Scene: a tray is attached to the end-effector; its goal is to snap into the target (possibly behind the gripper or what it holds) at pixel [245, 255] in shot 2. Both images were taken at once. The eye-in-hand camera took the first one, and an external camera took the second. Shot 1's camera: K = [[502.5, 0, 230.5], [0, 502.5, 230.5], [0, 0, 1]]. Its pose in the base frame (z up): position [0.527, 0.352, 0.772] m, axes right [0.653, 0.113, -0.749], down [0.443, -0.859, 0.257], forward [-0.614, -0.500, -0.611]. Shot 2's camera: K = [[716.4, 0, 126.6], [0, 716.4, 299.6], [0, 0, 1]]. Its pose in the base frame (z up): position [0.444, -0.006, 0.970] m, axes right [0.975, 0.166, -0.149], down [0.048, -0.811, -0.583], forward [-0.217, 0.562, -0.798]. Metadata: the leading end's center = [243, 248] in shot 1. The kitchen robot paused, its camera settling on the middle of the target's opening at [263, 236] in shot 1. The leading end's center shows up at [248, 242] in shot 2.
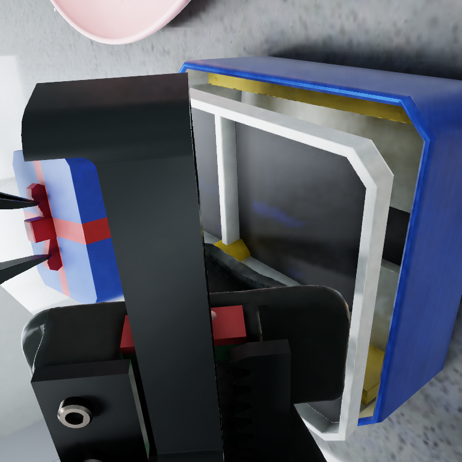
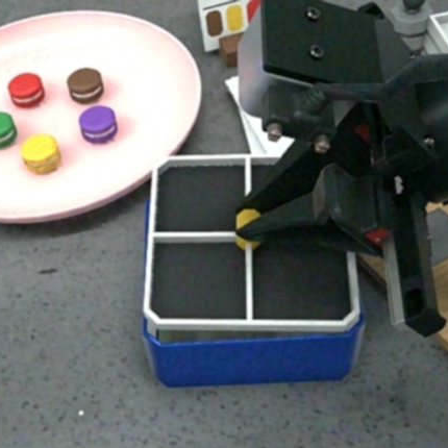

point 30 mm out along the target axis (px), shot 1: [201, 259]
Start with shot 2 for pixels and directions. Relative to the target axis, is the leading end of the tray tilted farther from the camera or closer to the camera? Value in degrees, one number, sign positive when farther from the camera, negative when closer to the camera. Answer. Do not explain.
8
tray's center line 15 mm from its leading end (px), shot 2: [249, 227]
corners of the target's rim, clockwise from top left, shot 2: [148, 191], [333, 176], [363, 332], [145, 344]
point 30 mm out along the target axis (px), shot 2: [244, 219]
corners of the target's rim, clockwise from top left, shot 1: [172, 64], [430, 109], [369, 437], [177, 301]
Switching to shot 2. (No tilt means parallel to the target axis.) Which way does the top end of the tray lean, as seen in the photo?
Right
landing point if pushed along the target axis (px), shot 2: [248, 256]
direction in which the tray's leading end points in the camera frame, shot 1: [0.72, -0.39, 0.57]
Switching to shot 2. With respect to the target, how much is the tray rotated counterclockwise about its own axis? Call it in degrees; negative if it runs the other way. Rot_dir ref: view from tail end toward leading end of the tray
-3
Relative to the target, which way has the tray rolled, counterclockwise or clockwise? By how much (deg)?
3° clockwise
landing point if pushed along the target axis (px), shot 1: [266, 240]
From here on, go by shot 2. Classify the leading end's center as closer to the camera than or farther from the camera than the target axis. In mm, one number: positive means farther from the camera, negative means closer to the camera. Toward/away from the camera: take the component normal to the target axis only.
-1
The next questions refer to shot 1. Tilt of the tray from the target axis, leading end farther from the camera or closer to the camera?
closer
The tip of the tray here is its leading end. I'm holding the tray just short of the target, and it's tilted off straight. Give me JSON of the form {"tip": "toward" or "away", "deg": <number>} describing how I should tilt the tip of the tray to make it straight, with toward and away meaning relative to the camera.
{"tip": "away", "deg": 3}
